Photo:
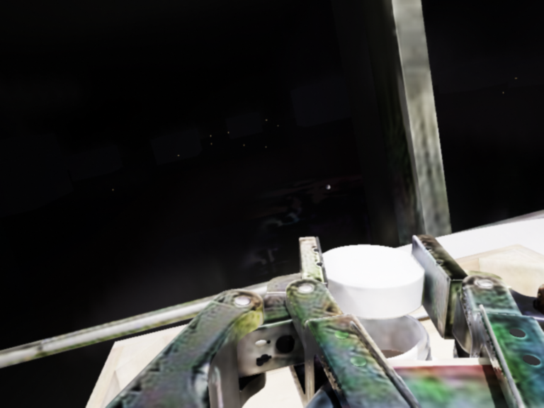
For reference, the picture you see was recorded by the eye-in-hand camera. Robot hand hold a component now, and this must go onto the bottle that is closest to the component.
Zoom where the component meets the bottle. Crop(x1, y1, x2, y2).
crop(260, 198, 470, 408)
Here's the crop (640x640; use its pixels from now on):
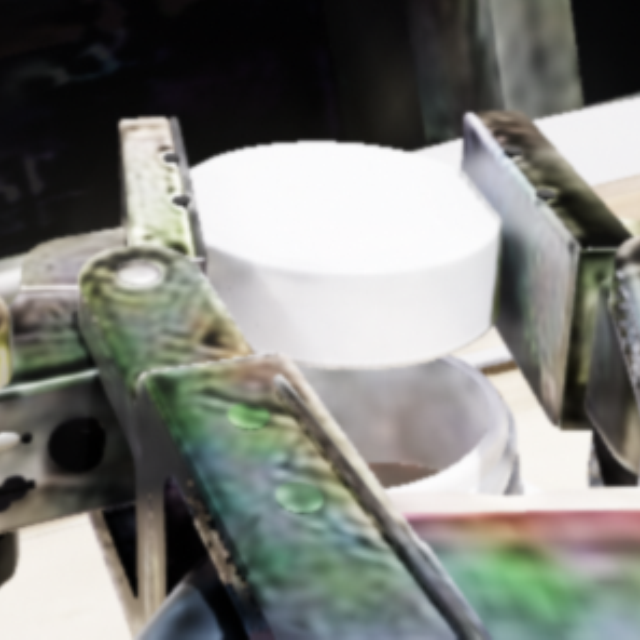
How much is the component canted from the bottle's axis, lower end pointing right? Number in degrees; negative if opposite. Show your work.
Lower end at [329, 286]
10 mm back along its center line: [331, 211]
If it were straight, that would be at [317, 212]
The difference has a component of 13.3 px right
At about 8.4 px/mm, that's 13.3 / 8.4 = 1.6 mm
Its top leans asin(1.6 / 10) = 9° that way, so its lower end points left
=> -9
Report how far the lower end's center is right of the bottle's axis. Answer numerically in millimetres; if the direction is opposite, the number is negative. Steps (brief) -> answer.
Lower end at [329, 286], bottle at [355, 411]
Gap along the axis ≈ 15.4 mm
Pushed straight on, it lands at [347, 397]
Its miss has a component of 6.0 px left
Scale that way ≈ 8.17 px/mm
Offset = 6.0 / 8.17 = 0.7 mm
=> -0.7
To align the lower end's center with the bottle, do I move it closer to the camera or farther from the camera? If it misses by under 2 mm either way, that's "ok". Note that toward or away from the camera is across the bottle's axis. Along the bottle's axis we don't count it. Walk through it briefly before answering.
Lower end at [329, 286], bottle at [355, 411]
Gap along the axis ≈ 15.4 mm
Pushed straight on, it lands at [347, 397]
Its miss has a component of 15.0 px farther from the camera
Scale that way ≈ 4.48 px/mm
Offset = 15.0 / 4.48 = 3.3 mm
=> Closer
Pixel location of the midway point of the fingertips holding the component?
[314, 183]
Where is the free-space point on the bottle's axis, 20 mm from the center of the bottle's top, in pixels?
[332, 264]
